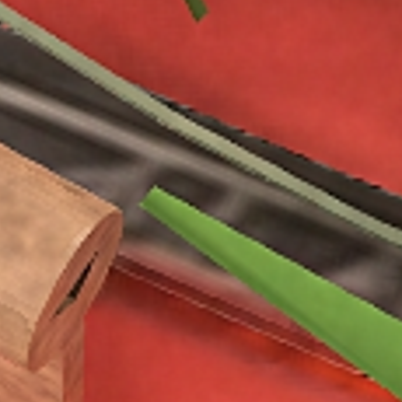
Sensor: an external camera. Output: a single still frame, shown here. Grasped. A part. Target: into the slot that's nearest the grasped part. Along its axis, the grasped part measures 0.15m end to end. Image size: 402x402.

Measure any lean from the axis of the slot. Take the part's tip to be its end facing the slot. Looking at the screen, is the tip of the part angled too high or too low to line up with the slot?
Too high
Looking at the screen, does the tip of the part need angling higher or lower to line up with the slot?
Lower
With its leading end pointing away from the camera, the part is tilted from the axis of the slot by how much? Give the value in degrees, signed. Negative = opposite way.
1.2
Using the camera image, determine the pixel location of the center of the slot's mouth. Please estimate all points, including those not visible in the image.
(75, 291)
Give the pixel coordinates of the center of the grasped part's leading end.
(146, 197)
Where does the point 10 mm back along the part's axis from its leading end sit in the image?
(249, 262)
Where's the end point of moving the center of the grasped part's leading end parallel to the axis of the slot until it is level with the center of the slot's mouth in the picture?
(136, 191)
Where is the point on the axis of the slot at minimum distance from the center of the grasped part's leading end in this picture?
(86, 297)
